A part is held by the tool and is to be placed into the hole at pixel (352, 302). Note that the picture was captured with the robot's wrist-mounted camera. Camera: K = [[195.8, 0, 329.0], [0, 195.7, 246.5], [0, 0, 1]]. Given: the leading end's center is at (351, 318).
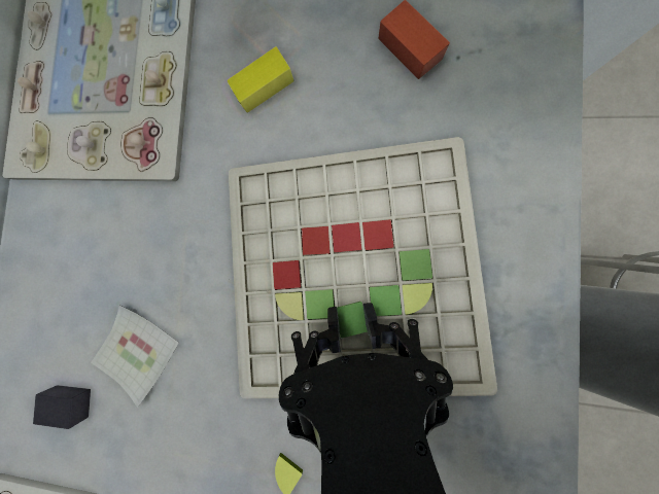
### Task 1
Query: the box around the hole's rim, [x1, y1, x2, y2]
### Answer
[336, 287, 368, 318]

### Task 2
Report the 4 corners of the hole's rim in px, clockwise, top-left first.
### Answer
(336, 289), (365, 287), (368, 317), (338, 318)

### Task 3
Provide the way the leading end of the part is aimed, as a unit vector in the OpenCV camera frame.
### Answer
[0.05, 0.10, 0.99]

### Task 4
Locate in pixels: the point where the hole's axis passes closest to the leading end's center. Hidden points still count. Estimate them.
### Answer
(352, 303)

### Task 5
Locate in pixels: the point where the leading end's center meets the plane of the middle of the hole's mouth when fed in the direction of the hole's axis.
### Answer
(351, 317)

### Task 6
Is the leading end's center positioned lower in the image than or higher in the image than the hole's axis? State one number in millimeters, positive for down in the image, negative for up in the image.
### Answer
13.2

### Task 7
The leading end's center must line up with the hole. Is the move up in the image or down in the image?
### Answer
Up

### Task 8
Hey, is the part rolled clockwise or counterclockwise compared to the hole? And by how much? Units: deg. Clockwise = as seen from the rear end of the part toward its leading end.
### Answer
10° counterclockwise

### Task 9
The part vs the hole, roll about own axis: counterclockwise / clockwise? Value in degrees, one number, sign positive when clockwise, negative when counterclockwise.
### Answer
-10

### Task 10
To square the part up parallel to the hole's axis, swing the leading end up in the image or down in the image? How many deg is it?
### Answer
Hard to tell from this view: somewhere between 24° up and 12° down. I'd look again from closer, or from another side.

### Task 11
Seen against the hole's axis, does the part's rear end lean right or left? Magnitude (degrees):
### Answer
Can't tell exactly from this view: somewhere between 9° left and 28° right. I'd look again from closer, or from another side.

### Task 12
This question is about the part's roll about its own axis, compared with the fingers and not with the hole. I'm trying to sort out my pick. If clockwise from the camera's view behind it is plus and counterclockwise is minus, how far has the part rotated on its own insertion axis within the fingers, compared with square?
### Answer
-8°

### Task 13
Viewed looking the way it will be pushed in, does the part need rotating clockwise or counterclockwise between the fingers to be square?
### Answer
clockwise

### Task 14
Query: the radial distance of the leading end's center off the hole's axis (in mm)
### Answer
13.3
